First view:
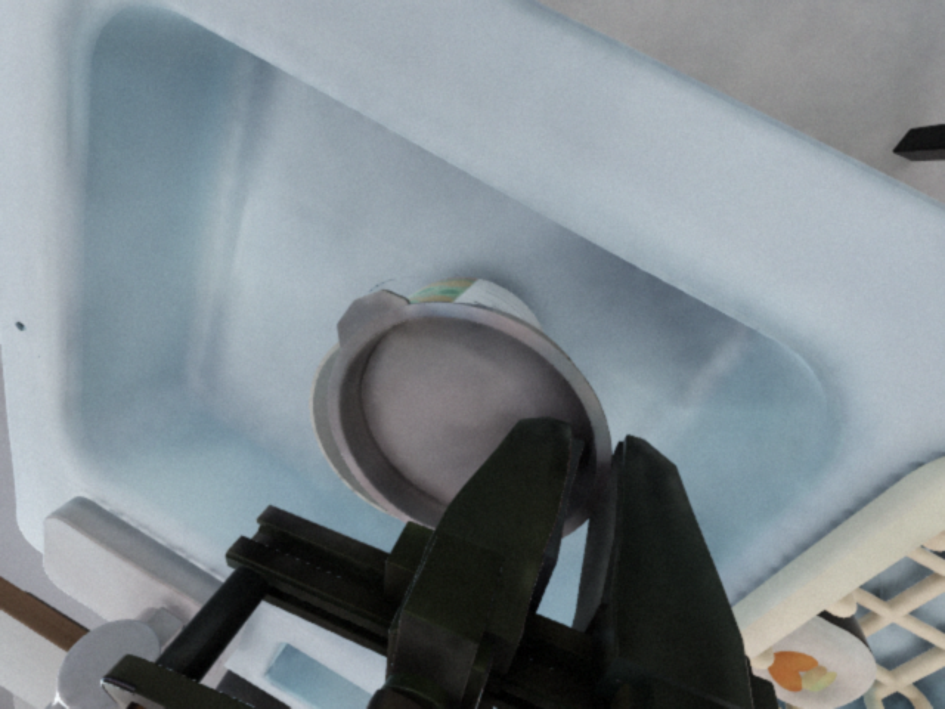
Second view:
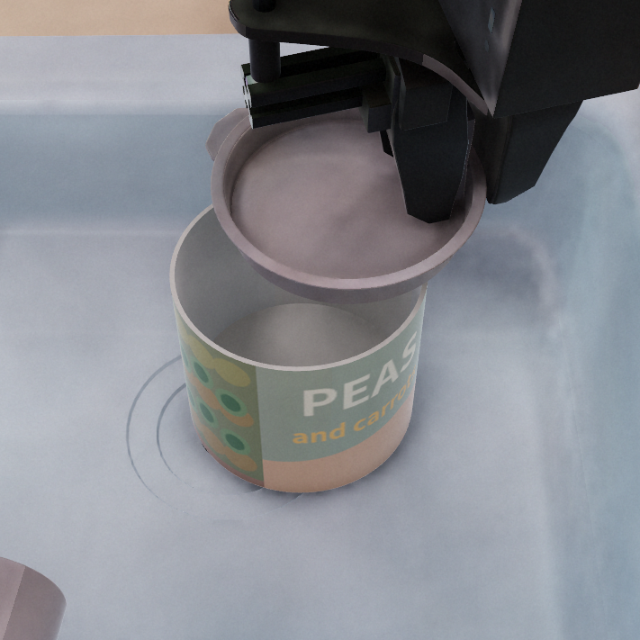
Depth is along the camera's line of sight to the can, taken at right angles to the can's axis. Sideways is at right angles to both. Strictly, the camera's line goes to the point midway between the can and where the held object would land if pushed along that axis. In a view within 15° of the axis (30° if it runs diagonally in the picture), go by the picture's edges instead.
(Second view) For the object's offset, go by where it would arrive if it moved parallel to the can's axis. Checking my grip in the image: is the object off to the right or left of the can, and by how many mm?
Right, 11.7 mm
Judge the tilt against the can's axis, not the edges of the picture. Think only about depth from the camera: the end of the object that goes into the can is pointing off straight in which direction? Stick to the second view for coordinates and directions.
Away from the camera
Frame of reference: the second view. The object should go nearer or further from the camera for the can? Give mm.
Nearer, 16.6 mm.
